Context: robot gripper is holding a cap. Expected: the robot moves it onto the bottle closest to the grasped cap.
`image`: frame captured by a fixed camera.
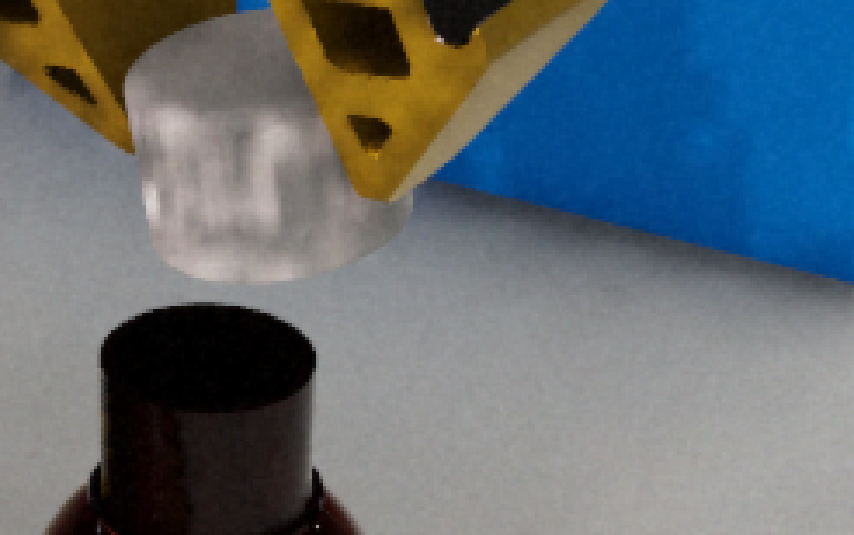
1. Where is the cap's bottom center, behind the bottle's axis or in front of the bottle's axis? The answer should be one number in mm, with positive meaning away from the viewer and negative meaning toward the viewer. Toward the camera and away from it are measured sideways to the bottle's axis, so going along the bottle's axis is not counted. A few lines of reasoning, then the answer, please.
Bottom at (282, 219), bottle at (208, 356)
Gap along the axis ≈ 20.0 mm
Pushed straight on, it lands at (278, 371)
Its miss has a component of 13.2 px toward the viewer
Scale that way ≈ 4.34 px/mm
Offset = 13.2 / 4.34 = 3.0 mm
Answer: -3.0
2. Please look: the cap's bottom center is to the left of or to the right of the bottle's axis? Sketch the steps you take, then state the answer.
Bottom at (282, 219), bottle at (208, 356)
Gap along the axis ≈ 20.0 mm
Pushed straight on, it lands at (278, 371)
Its miss has a component of 69.9 px to the right
Scale that way ≈ 8.52 px/mm
Offset = 69.9 / 8.52 = 8.2 mm
Answer: Right
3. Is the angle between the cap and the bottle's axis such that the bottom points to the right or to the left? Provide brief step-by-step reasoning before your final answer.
Bottom at (282, 219)
20 mm back along its center line: (253, 56)
If it were straight, that would be at (288, 55)
The difference has a component of 34.2 px to the left
At about 9.22 px/mm, that's 34.2 / 9.22 = 3.7 mm
Its top leans asin(3.7 / 20) = 11° that way, so its bottom points to the right
Answer: Right
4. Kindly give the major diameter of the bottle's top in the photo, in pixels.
217 px
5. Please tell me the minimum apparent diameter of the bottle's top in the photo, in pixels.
110 px
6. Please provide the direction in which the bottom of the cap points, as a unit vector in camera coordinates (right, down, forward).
[0.11, 0.82, 0.56]
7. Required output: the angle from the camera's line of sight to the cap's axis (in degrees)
64 deg
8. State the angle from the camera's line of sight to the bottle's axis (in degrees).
59 deg
